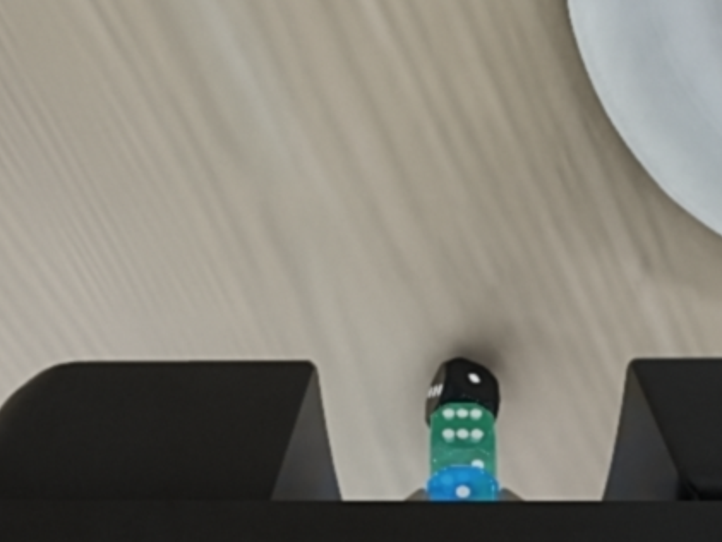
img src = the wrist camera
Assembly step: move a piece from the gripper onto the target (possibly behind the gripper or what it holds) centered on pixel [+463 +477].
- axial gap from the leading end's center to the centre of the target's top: 5.4 mm
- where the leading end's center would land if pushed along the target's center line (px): (462, 470)
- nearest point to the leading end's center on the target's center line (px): (464, 499)
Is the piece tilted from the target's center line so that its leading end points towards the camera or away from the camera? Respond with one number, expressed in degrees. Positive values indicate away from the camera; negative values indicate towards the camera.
0
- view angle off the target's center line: 44°
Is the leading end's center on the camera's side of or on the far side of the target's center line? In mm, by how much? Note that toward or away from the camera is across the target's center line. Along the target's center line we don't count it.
camera's side, 1.8 mm
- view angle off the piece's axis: 45°
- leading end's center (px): (462, 491)
